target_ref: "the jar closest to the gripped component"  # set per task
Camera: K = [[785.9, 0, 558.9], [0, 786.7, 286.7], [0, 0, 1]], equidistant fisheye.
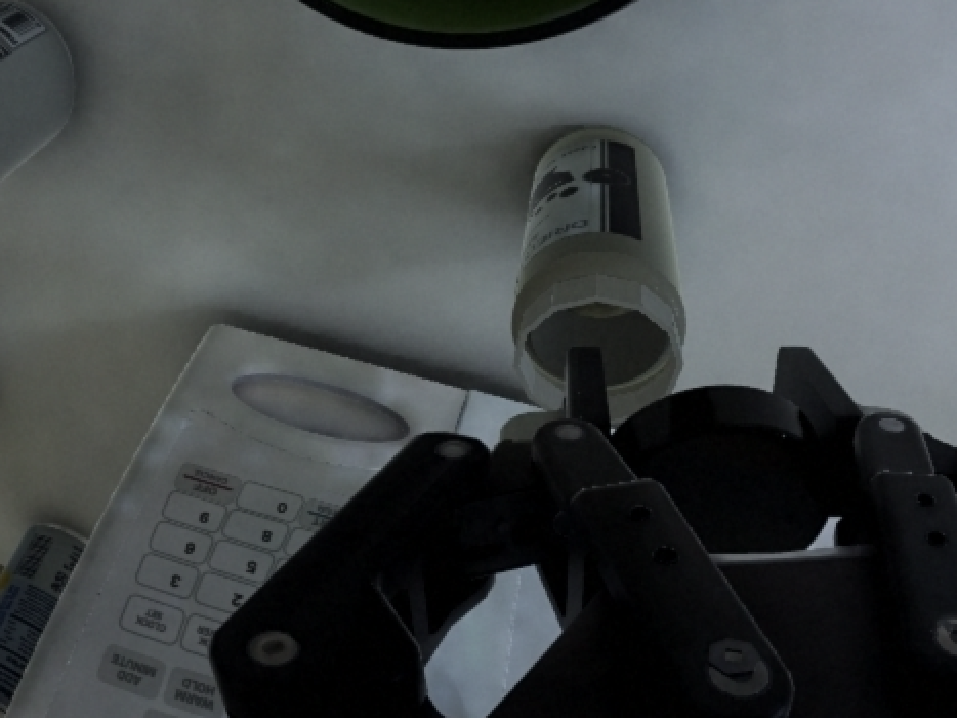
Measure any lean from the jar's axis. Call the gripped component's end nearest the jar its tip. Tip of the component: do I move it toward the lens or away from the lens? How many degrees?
Toward the lens, 4°

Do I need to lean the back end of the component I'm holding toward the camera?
No.

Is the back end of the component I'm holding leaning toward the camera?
Yes.

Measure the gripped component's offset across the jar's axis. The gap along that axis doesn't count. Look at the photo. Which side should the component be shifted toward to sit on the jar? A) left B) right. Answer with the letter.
A

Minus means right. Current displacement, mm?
-21.6 mm

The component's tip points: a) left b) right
a
